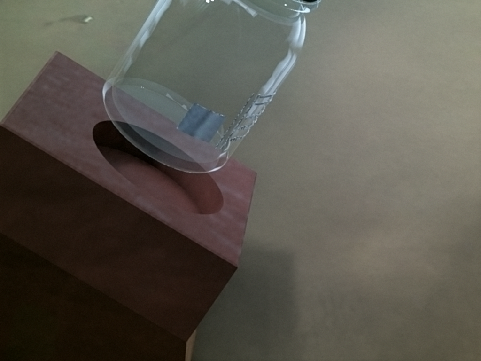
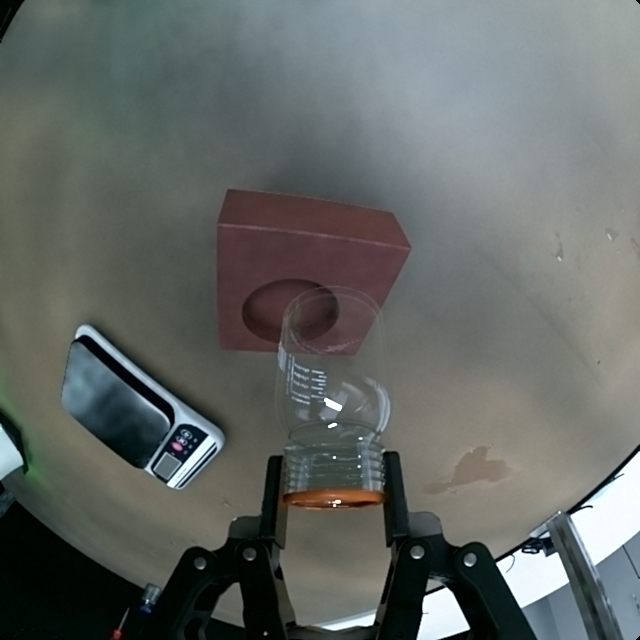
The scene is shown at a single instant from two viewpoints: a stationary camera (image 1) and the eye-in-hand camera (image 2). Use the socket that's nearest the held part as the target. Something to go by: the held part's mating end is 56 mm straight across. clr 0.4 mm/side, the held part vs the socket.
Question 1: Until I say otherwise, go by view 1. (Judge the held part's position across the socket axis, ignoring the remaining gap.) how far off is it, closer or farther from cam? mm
farther, 22.7 mm
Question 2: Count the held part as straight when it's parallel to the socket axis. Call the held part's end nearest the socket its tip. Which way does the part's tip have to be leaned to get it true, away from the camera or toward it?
Toward
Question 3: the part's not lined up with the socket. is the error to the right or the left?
to the left
